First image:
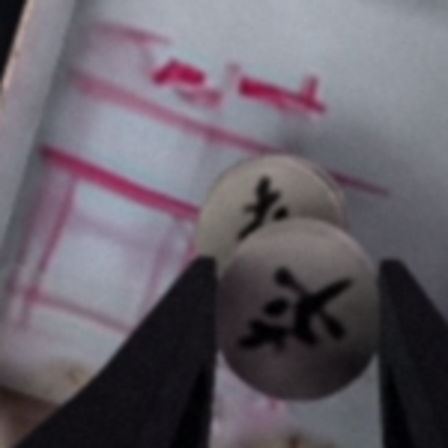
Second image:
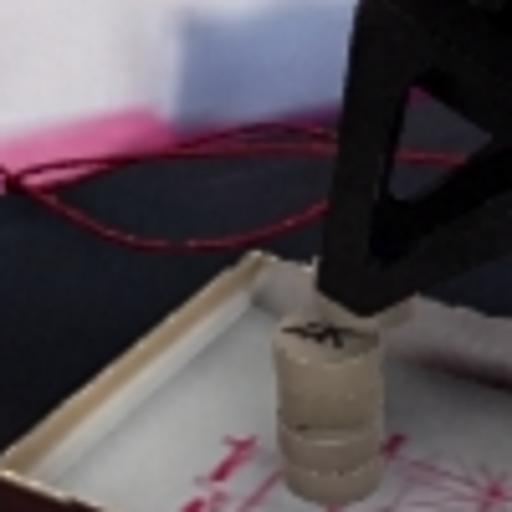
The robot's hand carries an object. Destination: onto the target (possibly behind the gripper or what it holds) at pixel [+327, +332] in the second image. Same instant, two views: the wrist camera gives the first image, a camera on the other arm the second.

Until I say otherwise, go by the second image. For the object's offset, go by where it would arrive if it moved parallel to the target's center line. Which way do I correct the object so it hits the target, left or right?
left

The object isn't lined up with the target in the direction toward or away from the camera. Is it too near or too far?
Too far

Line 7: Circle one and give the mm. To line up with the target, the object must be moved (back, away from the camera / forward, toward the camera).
Forward, toward the camera, 3.8 mm

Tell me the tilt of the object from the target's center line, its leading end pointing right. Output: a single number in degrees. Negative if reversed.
-1

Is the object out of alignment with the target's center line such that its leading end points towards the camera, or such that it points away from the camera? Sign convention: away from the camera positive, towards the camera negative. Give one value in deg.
0
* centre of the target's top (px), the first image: [269, 239]
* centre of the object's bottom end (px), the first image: [298, 296]
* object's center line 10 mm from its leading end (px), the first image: [297, 316]
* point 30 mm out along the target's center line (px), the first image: [256, 288]
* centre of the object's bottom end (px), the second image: [364, 303]
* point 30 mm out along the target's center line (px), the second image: [329, 222]
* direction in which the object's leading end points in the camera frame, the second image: [-0.02, 0.84, 0.55]
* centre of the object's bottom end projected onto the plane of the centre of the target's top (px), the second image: [364, 325]
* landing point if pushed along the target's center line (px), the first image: [299, 285]

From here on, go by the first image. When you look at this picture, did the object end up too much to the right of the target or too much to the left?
right
